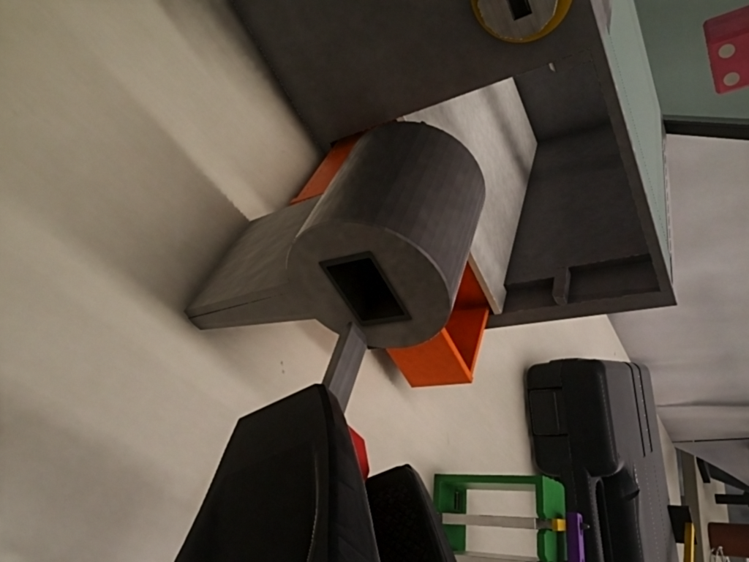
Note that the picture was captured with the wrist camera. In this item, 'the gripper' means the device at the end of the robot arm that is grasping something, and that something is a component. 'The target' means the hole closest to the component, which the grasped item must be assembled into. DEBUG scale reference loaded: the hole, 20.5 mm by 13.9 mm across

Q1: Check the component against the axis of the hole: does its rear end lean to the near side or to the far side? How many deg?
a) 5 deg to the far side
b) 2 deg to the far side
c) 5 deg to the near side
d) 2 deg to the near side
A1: a
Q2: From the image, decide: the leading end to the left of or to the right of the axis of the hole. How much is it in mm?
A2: right, 2.1 mm
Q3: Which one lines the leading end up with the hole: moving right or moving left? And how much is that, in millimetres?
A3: left, 2.1 mm
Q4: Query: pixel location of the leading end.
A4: (357, 328)
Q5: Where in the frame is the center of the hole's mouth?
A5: (365, 291)
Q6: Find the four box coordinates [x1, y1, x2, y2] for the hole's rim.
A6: [325, 257, 405, 321]
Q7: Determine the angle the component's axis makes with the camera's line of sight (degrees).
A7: 58 deg
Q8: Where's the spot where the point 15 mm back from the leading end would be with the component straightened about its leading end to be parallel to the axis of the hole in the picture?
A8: (336, 375)
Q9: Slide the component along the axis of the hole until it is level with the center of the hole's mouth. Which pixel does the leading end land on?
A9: (372, 295)
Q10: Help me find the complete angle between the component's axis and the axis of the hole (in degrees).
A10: 7 deg
